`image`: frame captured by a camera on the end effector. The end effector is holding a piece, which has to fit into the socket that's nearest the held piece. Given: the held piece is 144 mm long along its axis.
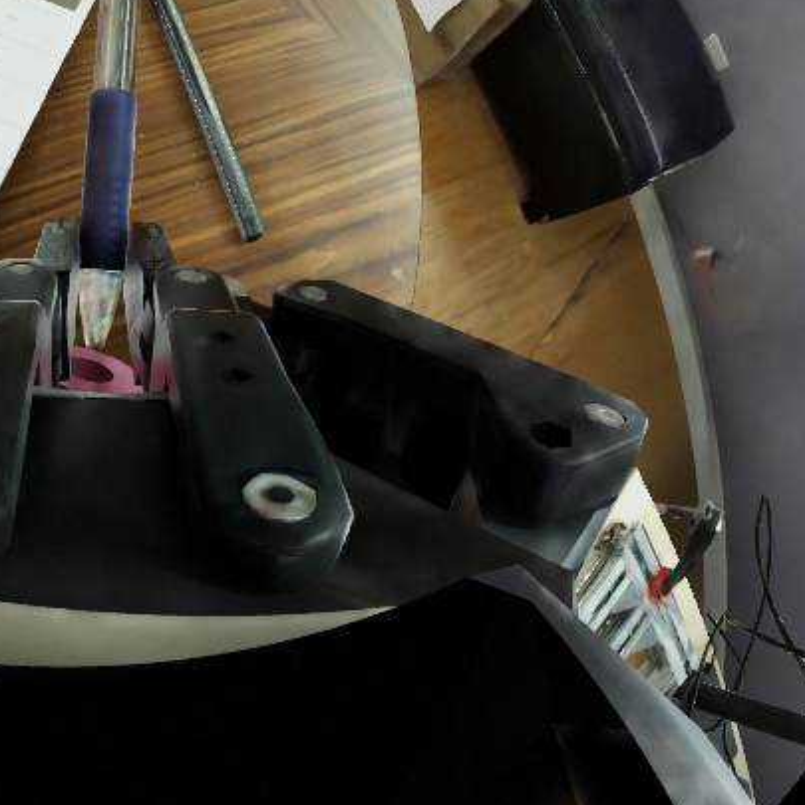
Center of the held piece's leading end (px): [94, 349]
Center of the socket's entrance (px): [87, 369]
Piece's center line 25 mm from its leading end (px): [102, 240]
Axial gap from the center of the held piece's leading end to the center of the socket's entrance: 4.0 mm
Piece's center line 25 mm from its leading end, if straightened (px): [127, 246]
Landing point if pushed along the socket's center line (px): [89, 364]
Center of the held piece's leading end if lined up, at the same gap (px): [92, 353]
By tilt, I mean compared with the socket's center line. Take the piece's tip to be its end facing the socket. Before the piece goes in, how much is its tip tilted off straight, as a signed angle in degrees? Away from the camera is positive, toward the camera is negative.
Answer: -5°
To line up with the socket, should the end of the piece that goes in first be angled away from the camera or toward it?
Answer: away
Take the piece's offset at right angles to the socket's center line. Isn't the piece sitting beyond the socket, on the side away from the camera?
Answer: Yes
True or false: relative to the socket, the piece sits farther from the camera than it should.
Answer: True
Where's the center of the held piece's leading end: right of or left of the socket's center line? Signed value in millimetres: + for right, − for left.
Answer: 0.0
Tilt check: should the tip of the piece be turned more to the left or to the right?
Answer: left
